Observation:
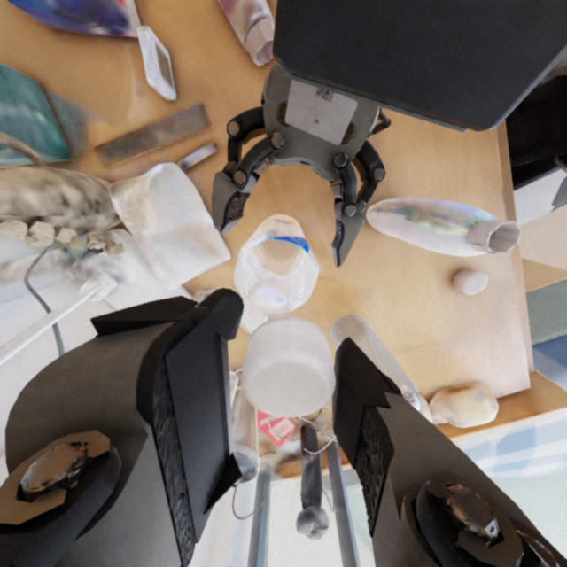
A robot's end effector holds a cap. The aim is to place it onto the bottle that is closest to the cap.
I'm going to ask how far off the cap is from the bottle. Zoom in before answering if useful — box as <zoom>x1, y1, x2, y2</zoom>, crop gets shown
<zoom>180, 240, 380, 440</zoom>
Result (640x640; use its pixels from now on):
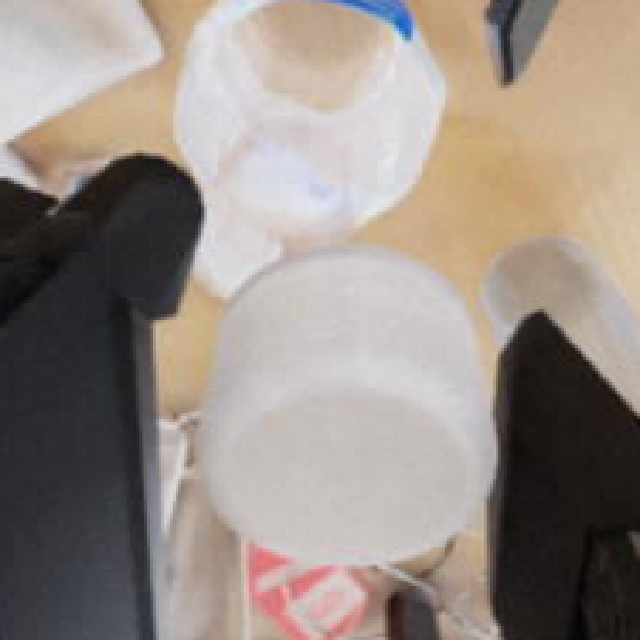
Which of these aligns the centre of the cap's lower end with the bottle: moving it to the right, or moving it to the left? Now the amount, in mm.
Left, 9.7 mm
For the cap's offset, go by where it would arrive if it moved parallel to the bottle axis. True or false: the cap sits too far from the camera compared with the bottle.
False
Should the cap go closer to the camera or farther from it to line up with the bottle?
Farther
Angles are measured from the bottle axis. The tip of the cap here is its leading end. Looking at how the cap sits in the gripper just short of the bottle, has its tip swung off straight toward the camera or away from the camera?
Its tip has swung 4° toward the camera.
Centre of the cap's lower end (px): (345, 347)
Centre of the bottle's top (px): (283, 209)
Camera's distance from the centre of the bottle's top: 11.2 cm
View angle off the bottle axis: 28°
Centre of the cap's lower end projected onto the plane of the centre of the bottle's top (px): (342, 208)
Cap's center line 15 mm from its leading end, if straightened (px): (347, 450)
